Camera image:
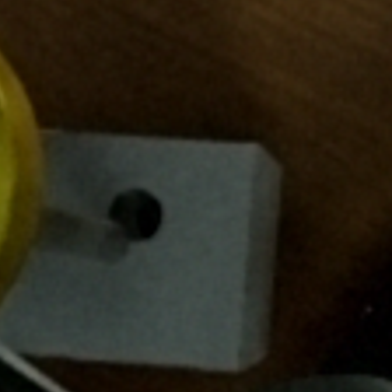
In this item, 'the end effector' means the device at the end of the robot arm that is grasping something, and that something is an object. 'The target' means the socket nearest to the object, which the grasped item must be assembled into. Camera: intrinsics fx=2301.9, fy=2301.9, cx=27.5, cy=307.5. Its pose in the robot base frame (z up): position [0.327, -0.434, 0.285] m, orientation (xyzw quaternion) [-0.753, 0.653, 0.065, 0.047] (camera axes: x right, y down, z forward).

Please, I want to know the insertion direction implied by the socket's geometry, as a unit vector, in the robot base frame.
[0.00, 0.00, -1.00]

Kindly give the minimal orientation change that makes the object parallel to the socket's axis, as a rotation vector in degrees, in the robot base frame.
[14, -2, 0]

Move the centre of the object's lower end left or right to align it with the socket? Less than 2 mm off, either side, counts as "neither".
neither

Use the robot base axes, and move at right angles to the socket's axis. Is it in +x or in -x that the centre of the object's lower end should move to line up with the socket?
+x

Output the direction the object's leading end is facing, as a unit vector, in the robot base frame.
[-0.04, -0.24, -0.97]

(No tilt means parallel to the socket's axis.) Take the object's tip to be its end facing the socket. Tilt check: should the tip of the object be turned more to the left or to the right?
left

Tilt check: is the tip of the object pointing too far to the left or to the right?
right

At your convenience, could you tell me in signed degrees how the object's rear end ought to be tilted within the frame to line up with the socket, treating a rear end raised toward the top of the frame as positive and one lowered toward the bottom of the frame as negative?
-4.1°

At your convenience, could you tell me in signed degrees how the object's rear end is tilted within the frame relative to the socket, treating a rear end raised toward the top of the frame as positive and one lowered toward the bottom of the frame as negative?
+4.1°

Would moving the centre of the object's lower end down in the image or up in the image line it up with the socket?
Up

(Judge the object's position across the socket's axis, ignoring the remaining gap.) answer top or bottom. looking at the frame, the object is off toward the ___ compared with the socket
bottom
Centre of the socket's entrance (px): (135, 215)
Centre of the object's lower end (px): (121, 247)
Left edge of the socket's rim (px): (108, 215)
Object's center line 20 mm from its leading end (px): (48, 229)
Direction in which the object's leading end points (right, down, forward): [0.38, 0.06, 0.92]
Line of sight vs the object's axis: 20.7°
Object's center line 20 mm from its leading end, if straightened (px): (96, 244)
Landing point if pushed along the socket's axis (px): (123, 247)
